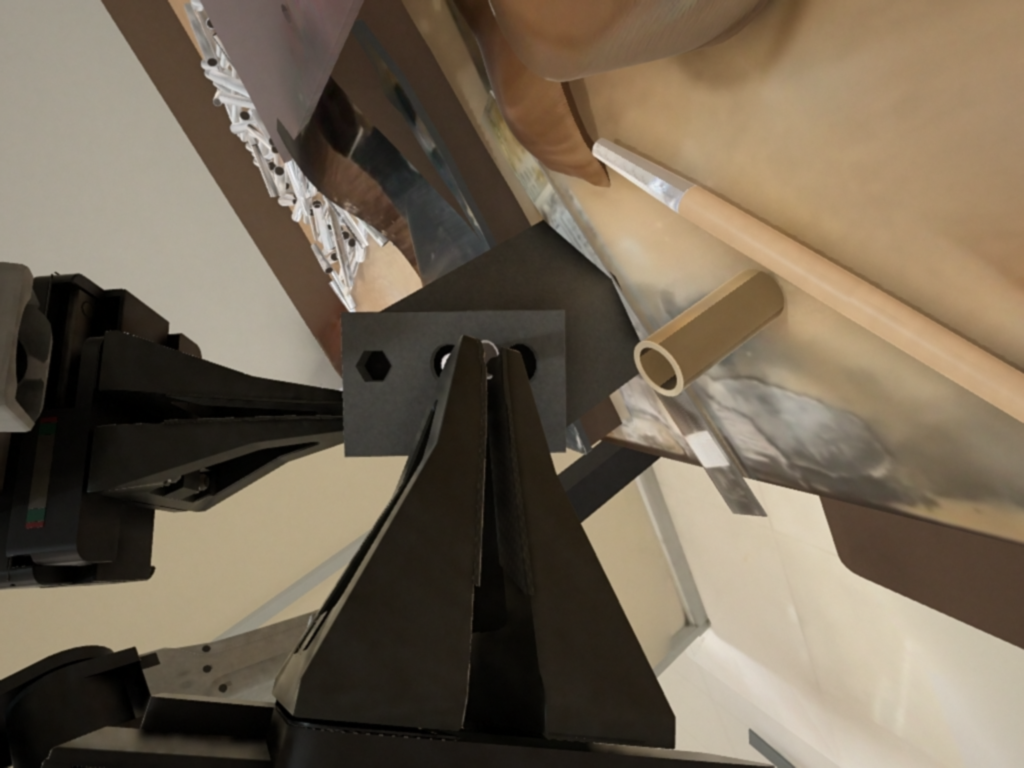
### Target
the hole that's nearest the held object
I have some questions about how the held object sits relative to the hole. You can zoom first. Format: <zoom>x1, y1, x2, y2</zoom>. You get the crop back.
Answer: <zoom>400, 320, 500, 420</zoom>
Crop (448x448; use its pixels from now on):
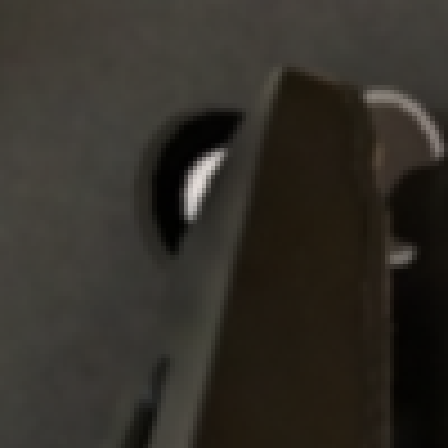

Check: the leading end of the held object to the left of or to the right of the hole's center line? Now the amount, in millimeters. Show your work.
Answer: Leading end at (220, 203), hole at (216, 201)
Gap along the axis ≈ 1.4 mm
Pushed straight in, it lands at (222, 203)
Its miss has a component of 6.0 px to the right
Scale that way ≈ 15.49 px/mm
Offset = 6.0 / 15.49 = 0.4 mm
So: right, 0.4 mm

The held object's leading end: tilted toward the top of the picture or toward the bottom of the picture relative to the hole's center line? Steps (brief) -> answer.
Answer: Leading end at (220, 203)
30 mm back along its center line: (333, 185)
If it were straight, that would be at (186, 209)
The difference has a component of 23.3 px toward the top of the picture
At about 18.83 px/mm, that's 23.3 / 18.83 = 1.2 mm
Its rear end leans asin(1.2 / 30) = 2° that way, so its leading end points toward the bottom of the picture
So: down

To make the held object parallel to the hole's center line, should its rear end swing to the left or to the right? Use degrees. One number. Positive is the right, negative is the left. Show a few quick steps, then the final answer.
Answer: Leading end at (220, 203)
30 mm back along its center line: (333, 185)
If it were straight, that would be at (186, 209)
The difference has a component of 146.9 px to the right
At about 18.88 px/mm, that's 146.9 / 18.88 = 7.8 mm
Its rear end leans asin(7.8 / 30) = 15° that way, so its leading end points to the left
So: -15

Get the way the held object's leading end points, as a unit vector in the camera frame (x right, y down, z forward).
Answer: [-0.30, 0.00, 0.95]

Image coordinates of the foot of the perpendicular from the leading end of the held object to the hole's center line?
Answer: (214, 201)
